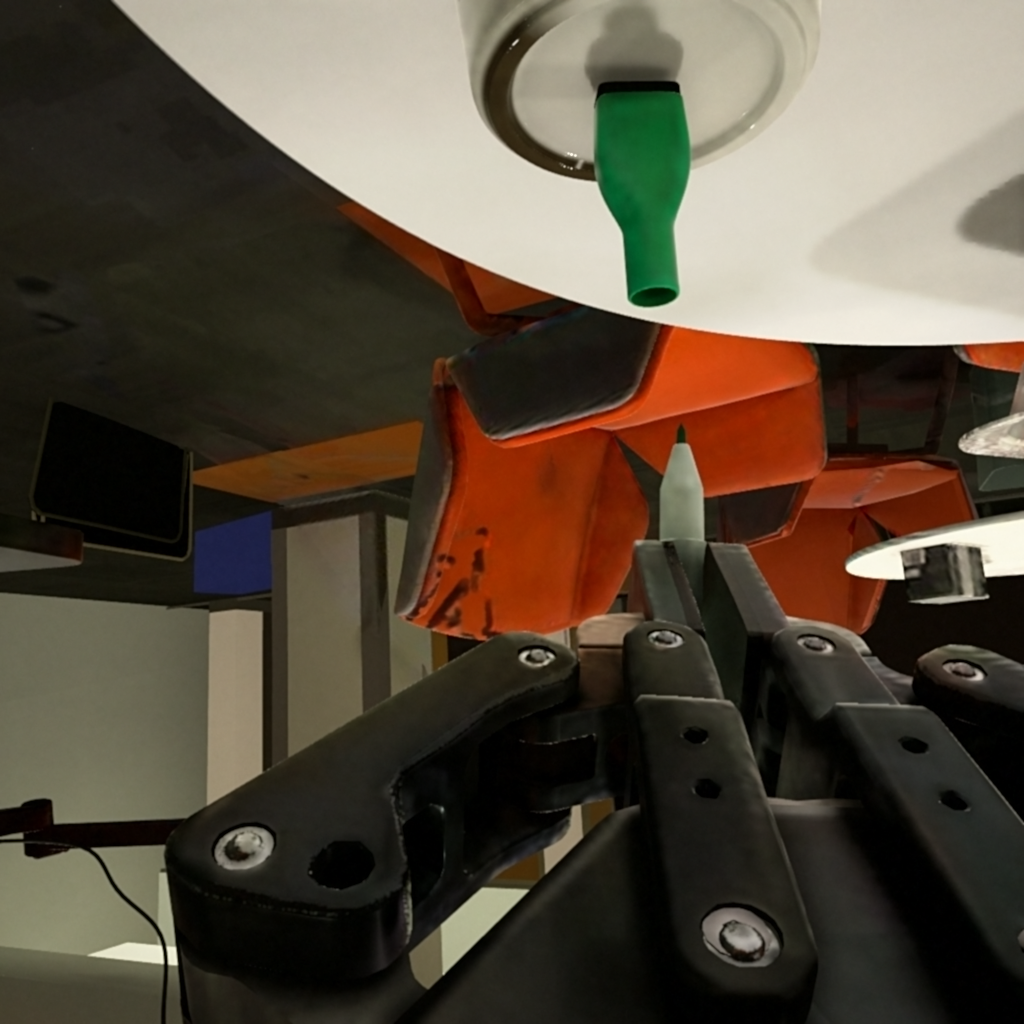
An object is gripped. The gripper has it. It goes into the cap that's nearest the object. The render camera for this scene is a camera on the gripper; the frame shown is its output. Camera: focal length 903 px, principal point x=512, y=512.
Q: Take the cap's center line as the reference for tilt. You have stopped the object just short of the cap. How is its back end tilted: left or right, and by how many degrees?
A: Left, 4.4°
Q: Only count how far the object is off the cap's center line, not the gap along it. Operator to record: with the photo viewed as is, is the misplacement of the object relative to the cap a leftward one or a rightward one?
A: Rightward
